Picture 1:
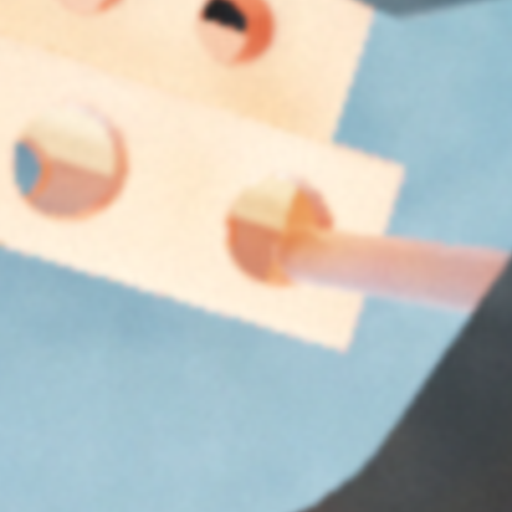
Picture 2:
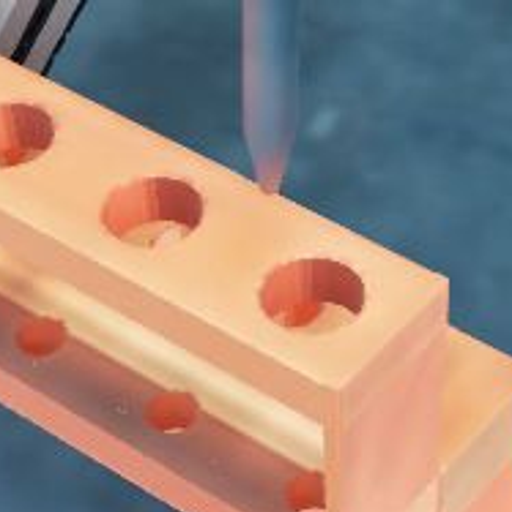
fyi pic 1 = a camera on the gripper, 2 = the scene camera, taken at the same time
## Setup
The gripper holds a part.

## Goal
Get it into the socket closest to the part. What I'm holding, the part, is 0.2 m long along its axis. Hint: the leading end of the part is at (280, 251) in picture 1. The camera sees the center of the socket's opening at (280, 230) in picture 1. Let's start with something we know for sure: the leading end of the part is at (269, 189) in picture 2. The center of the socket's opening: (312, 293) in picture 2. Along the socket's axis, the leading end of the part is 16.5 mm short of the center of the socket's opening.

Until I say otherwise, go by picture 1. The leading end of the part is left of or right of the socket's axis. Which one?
left
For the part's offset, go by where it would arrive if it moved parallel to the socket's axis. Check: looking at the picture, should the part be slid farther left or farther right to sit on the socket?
Farther right
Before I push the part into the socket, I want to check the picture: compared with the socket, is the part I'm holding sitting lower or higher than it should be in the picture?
lower
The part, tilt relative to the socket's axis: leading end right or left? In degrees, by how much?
left, 4°
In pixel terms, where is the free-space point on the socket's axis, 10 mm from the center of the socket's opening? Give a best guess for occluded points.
(302, 233)
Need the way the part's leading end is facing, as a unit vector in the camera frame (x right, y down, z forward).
[-0.43, 0.04, 0.90]
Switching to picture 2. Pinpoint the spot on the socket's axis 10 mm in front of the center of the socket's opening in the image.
(310, 230)
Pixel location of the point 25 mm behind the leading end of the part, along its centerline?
(272, 1)
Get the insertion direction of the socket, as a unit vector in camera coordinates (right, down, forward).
[0.06, 0.56, 0.83]
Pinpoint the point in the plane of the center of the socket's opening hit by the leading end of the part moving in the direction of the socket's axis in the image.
(275, 294)
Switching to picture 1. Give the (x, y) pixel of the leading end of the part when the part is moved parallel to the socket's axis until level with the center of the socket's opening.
(244, 244)
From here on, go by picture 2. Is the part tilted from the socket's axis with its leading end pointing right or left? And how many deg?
left, 3°
